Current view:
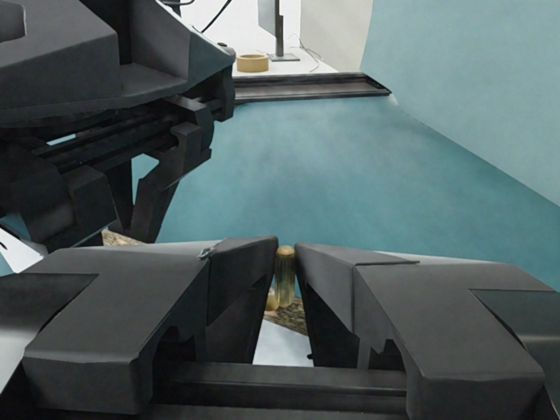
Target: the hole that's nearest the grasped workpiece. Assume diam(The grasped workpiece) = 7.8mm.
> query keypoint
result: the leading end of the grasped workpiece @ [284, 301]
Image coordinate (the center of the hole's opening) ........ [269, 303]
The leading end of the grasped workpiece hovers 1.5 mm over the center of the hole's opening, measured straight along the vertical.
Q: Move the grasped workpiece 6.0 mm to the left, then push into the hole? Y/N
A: No. Swing the grasped workpiece's upper end 6.5° nearer to the camera, pivoting on its bottom. Then make that move, and slide it straight in.
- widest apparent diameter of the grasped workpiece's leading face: 18 px
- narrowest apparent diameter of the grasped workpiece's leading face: 13 px
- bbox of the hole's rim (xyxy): [258, 295, 279, 311]
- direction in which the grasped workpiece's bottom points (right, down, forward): [-0.02, 0.89, 0.46]
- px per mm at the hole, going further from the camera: 2.0
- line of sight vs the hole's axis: 39.4°
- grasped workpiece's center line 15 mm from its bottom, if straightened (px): [284, 274]
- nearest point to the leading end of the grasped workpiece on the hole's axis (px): [268, 300]
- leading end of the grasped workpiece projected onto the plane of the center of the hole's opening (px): [284, 303]
